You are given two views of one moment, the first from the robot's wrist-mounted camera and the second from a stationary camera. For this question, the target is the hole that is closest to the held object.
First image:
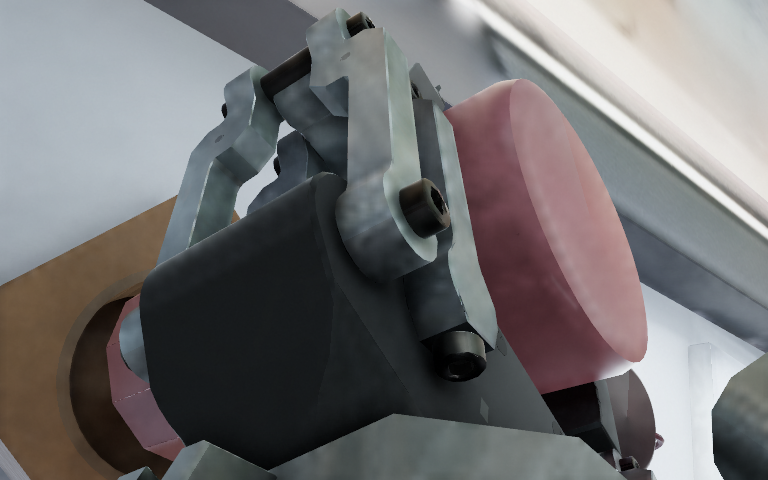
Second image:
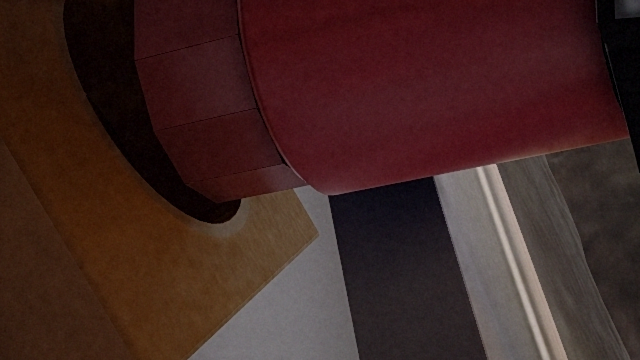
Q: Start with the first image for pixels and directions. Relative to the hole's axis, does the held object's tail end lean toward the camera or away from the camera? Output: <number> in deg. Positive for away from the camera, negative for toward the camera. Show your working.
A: If it were straight, the held object would be seen about 22° from end-on
It's seen about 40° from end-on
Its tail end leans 40 - 22 = 18° away from the camera, so its leading end points toward the camera
Answer: 18

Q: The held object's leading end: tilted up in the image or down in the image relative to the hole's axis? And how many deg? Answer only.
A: 3° down

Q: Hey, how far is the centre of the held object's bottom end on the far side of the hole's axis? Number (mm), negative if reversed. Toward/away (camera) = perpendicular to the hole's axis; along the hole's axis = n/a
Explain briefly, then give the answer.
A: The first image: leading end at (194, 368), hole at (181, 375)
The second image: leading end at (198, 79), hole at (159, 100)
Let g be the gap along the axis, d the offset away from the first image's camera, and s the offset downward in the first image
s ≈ -1.0 mm
In the first image it looks 4.4 mm out along the axis: 0.36 g + 0.93 d + 0.01 s = 4.4
In the second image it looks 10.4 mm out along the axis: 0.92 g - 0.17 d - 0.35 s = 10.4
Solving: g = 11.0 mm, d = 0.5 mm
Answer: 0.5

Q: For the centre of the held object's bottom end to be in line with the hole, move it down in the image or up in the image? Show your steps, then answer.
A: Leading end at (194, 368), hole at (181, 375)
Gap along the axis ≈ 11.0 mm
Pushed straight in, it lands at (181, 372)
Its miss has a component of 3.1 px up in the image
Scale that way ≈ 3.02 px/mm
Offset = 3.1 / 3.02 = 1.0 mm
Answer: down
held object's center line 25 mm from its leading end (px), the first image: (247, 347)
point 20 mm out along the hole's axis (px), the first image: (205, 368)
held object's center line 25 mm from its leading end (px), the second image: (292, 57)
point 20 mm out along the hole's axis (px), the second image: (225, 58)
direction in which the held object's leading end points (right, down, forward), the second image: [-0.93, 0.18, 0.33]
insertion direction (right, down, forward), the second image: [-0.83, 0.47, 0.30]
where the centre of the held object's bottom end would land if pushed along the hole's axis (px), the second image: (162, 102)
